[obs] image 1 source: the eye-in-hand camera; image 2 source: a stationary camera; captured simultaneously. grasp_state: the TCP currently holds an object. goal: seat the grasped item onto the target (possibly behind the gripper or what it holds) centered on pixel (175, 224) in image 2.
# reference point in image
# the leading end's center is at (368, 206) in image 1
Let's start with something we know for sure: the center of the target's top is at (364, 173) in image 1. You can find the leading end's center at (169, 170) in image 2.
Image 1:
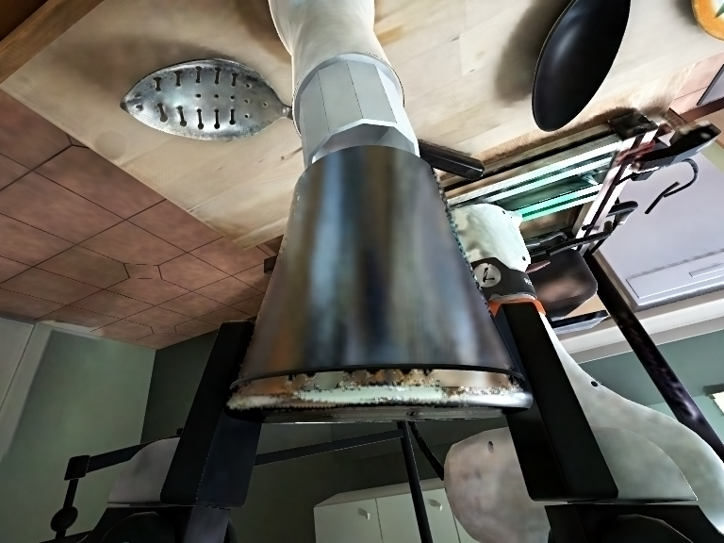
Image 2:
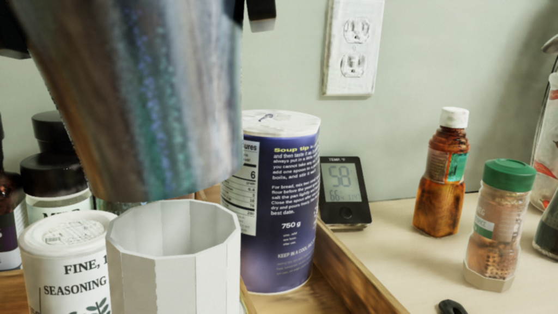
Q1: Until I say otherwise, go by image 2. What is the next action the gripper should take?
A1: Swing the object's tail end 9 deg right, pivoting on its leading end. Shift the object 1.1 mm right and 3.0 mm to the near side. Then slide it straight on.
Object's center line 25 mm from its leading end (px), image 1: (370, 275)
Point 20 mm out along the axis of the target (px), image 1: (375, 216)
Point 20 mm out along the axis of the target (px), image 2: (173, 165)
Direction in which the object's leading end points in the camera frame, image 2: [0.11, 0.94, 0.33]
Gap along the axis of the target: 17.6 mm
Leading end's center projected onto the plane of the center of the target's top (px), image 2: (171, 221)
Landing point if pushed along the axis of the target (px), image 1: (358, 168)

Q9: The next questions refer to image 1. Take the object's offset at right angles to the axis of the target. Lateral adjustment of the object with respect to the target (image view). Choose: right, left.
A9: Right

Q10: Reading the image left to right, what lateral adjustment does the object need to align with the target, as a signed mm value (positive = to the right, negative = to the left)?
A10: +1.5 mm
